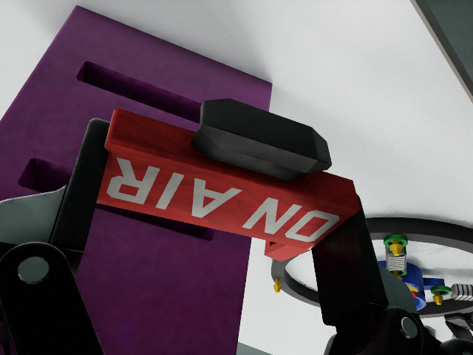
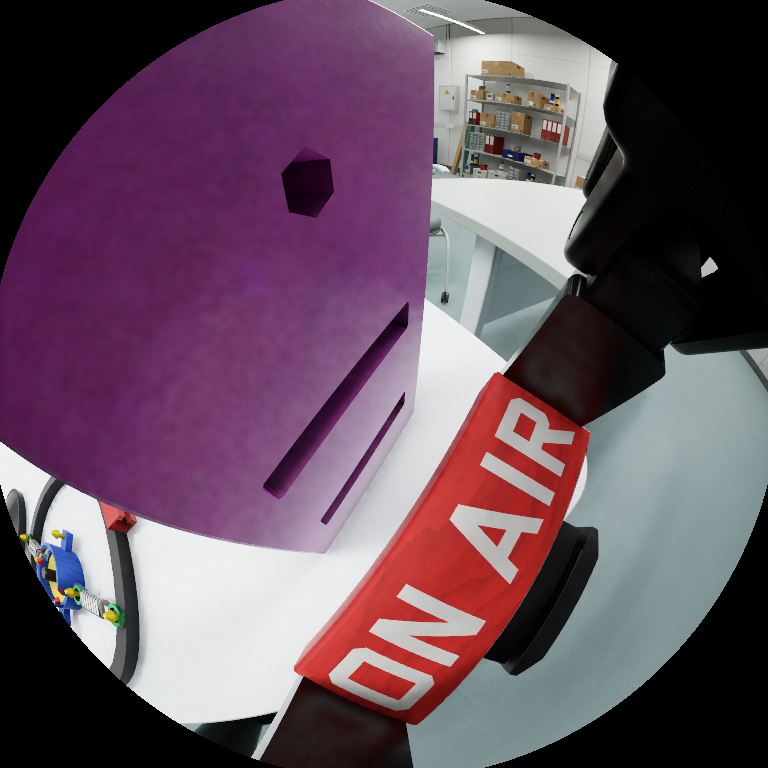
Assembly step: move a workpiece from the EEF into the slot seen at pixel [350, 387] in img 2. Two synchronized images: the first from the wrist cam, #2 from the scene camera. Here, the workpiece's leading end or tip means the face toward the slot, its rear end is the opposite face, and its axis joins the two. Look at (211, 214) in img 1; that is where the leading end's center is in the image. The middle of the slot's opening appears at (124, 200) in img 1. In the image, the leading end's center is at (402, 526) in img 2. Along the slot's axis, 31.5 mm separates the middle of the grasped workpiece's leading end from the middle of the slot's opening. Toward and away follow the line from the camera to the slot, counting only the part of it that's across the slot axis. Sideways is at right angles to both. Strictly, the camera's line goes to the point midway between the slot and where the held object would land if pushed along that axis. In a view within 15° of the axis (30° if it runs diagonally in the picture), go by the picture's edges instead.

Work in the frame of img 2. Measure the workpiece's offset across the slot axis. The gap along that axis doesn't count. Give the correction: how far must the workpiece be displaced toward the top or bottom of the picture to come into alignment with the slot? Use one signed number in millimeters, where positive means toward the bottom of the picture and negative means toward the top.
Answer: -23 mm

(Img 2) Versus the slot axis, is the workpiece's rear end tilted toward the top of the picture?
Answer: No

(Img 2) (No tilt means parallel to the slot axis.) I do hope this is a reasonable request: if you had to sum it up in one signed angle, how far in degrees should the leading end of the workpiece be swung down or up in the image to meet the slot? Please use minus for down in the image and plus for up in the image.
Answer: -6°

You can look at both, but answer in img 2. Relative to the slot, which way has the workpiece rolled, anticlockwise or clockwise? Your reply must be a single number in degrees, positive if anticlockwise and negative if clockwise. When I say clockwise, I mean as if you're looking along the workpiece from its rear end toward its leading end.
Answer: +7

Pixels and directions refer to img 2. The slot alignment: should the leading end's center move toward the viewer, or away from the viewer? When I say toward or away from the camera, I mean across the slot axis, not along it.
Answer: Away

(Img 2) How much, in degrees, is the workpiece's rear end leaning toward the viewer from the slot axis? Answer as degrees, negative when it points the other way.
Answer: -7
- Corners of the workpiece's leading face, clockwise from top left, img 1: (96, 170), (306, 222), (310, 252), (87, 203)
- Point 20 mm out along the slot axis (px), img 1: (131, 175)
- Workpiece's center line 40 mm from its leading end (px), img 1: (271, 132)
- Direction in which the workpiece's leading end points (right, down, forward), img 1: [-0.42, 0.58, 0.70]
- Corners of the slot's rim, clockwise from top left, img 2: (408, 300), (408, 326), (280, 500), (260, 488)
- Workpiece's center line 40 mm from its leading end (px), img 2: (554, 602)
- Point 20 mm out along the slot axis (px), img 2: (412, 416)
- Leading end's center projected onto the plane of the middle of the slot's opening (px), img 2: (275, 449)
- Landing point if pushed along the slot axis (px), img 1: (187, 247)
